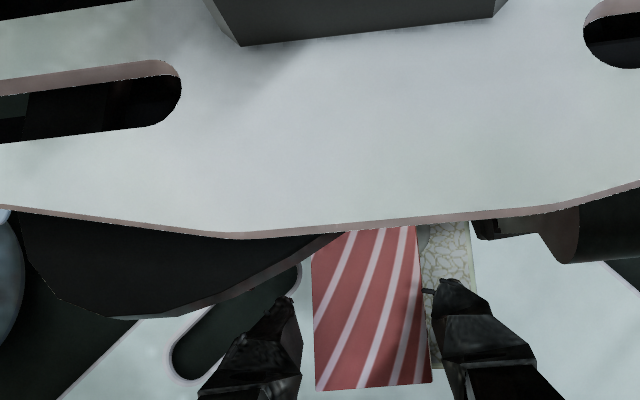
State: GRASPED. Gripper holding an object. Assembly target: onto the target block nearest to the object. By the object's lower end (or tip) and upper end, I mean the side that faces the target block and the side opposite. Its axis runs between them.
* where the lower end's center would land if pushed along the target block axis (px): (370, 235)
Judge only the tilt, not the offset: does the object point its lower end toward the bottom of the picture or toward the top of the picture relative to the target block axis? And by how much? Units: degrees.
5° down
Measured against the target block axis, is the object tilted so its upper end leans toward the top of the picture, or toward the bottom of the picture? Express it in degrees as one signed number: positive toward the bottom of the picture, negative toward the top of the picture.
-5
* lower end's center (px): (367, 229)
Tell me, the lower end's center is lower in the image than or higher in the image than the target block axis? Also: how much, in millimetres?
1 mm lower
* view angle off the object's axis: 18°
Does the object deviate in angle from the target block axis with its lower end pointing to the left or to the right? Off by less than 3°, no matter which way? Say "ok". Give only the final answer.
ok
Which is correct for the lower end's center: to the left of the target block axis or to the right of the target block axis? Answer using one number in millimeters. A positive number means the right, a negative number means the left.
-7
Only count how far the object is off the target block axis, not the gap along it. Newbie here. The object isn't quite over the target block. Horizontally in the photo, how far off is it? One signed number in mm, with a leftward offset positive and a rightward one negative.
+7 mm
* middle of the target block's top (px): (399, 229)
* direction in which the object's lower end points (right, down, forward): [0.20, 0.33, 0.92]
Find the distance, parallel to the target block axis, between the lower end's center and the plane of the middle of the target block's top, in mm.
Hard to tell from nearly end-on: roughly 0 to 15 mm. A look from the side would settle it.
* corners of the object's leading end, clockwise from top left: (313, 103), (403, 91), (433, 384), (325, 390)
